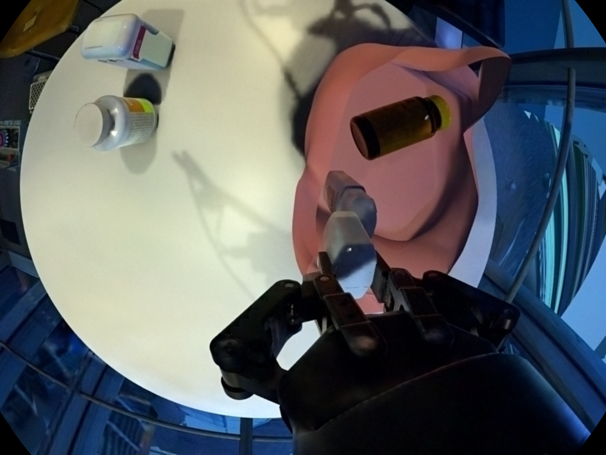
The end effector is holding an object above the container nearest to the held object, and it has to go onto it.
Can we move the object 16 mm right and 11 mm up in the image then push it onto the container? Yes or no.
No. Swing the object's back end 2.2 degrees right and 5.4 degrees up in the image, pivoting on its leading end. Then make that move, and guide it straight on.
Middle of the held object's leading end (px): (341, 237)
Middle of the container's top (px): (361, 222)
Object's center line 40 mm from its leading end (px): (352, 270)
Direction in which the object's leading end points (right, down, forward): [-0.04, -0.49, 0.87]
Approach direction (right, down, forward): [-0.08, -0.40, 0.91]
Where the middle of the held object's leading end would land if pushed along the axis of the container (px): (340, 236)
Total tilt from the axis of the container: 5.8 degrees
